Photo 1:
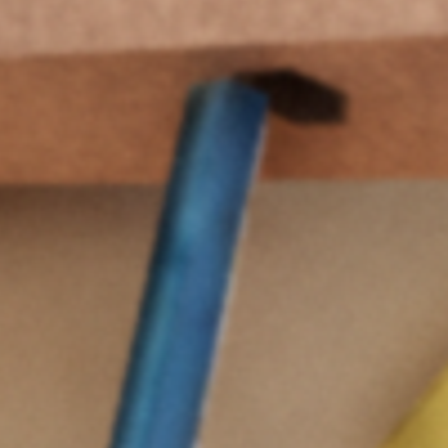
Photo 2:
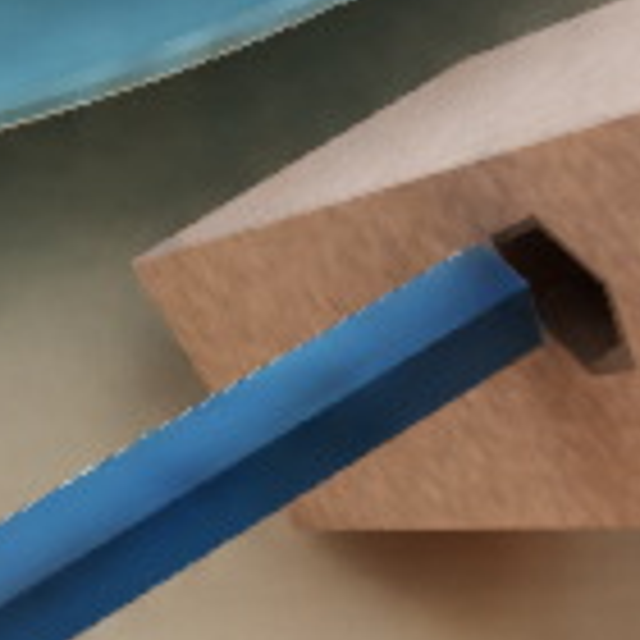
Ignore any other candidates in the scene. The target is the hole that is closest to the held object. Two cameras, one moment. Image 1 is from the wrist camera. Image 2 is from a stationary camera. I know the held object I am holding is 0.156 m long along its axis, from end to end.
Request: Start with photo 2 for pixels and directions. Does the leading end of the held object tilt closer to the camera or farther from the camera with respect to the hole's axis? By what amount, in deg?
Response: 3.6° farther
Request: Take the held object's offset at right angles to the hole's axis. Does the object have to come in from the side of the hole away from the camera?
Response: Yes
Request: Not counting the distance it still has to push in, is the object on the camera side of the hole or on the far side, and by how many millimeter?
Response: On the far side, 5 mm.
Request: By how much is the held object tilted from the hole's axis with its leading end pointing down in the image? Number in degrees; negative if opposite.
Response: 2.0
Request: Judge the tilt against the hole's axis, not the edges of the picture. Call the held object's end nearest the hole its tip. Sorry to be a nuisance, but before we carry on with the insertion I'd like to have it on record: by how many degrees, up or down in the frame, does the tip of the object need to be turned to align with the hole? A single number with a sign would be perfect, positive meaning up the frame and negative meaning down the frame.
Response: +2.0°
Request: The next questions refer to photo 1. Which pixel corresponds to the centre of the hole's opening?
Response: (294, 97)
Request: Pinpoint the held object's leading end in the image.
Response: (232, 97)
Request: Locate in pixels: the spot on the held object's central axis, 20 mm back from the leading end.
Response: (186, 309)
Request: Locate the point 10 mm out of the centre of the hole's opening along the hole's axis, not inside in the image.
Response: (268, 205)
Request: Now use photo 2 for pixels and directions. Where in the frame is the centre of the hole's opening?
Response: (564, 297)
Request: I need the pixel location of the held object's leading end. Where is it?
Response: (502, 292)
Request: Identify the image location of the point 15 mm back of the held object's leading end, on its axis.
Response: (277, 428)
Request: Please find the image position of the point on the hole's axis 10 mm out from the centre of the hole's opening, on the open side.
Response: (414, 397)
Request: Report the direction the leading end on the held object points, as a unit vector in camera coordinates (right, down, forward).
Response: [0.71, -0.51, 0.49]
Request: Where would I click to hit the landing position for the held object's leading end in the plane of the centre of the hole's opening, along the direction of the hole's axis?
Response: (508, 288)
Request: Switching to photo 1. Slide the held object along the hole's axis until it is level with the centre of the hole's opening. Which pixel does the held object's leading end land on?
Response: (233, 92)
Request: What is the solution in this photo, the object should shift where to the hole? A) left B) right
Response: B
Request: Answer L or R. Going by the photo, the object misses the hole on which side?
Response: L
